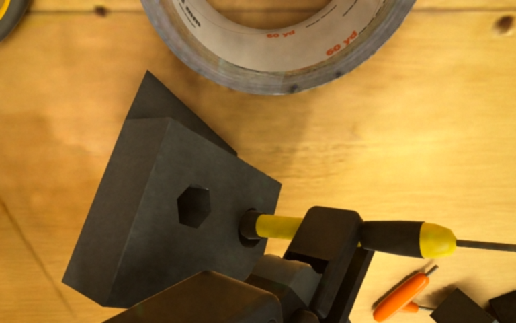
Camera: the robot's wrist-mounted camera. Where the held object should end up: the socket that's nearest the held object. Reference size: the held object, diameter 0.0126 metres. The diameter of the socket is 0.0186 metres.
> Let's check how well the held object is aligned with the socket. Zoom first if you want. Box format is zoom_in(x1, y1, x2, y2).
zoom_in(200, 150, 300, 250)
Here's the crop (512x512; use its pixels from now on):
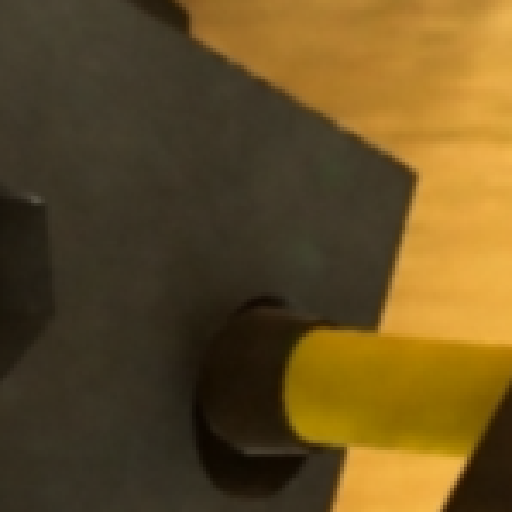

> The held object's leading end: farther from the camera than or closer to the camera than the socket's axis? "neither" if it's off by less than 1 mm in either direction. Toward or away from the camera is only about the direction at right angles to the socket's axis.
closer

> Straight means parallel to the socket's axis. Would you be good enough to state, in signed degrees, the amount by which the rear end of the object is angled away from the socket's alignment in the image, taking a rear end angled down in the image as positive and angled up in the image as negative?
-4.8°

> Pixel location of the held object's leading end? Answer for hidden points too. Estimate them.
[240, 378]

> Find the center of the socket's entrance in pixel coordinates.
[263, 397]

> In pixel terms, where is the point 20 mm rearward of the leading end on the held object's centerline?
[425, 395]

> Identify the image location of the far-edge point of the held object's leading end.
[283, 387]

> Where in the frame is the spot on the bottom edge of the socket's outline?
[242, 502]

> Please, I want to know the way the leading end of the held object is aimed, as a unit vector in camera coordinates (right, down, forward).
[-0.78, 0.04, 0.63]

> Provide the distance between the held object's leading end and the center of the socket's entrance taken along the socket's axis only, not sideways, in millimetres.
0.6 mm

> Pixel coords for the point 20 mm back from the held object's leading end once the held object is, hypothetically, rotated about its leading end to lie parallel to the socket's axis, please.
[424, 415]

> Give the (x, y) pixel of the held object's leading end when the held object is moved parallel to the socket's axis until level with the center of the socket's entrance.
[235, 377]
